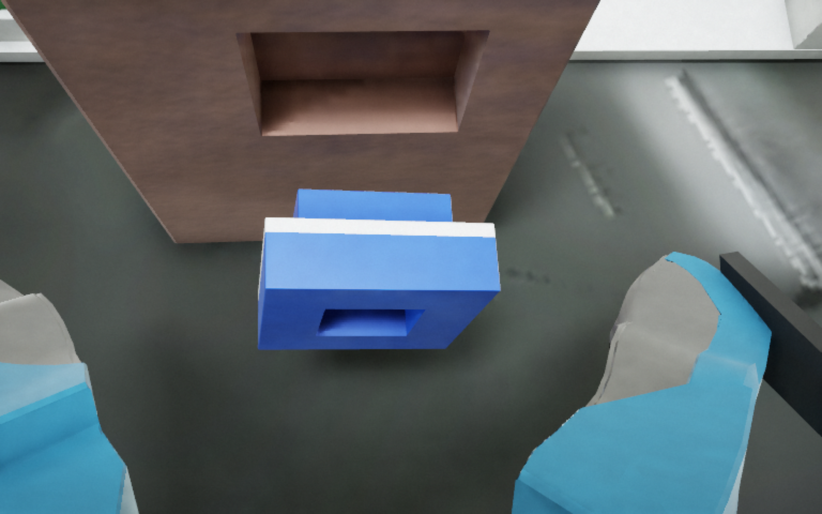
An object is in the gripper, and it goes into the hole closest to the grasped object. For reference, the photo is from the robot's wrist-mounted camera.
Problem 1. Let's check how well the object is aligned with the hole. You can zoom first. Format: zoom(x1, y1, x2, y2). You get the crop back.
zoom(170, 0, 620, 450)
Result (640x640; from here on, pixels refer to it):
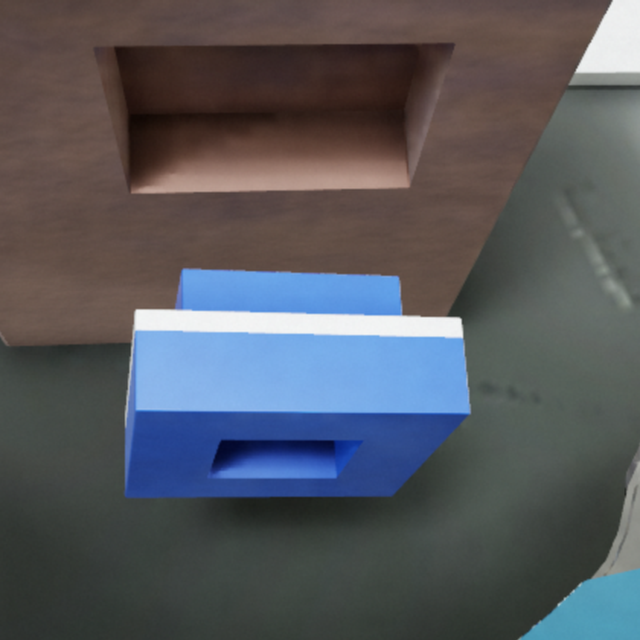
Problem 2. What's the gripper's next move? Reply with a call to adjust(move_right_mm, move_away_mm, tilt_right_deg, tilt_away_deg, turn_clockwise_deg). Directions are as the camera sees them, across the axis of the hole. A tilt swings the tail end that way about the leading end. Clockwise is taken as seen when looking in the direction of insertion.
adjust(0.7, -18.6, 0, 5, -7)
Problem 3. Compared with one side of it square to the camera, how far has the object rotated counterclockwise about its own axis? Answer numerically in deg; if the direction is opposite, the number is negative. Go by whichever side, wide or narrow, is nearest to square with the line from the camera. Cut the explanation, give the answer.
-9
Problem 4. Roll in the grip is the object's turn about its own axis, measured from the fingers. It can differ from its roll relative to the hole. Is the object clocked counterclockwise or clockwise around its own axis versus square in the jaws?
Clockwise
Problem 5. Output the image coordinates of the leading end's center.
(276, 314)
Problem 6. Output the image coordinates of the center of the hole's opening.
(273, 127)
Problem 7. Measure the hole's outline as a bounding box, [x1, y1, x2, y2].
[92, 43, 455, 193]
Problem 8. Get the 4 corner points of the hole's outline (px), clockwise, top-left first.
(92, 46), (455, 43), (409, 187), (129, 193)
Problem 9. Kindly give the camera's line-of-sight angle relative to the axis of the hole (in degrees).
64°
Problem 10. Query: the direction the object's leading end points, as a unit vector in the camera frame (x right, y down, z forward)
[-0.06, -0.94, 0.35]
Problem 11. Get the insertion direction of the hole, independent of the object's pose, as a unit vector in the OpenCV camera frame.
[-0.05, -0.96, 0.26]
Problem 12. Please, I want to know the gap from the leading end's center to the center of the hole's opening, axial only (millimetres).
22.0 mm
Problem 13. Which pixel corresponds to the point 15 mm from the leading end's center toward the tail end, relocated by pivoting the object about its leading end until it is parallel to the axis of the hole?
(280, 410)
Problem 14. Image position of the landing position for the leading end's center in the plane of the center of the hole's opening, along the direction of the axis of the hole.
(271, 180)
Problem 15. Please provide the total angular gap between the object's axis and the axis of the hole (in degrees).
5°
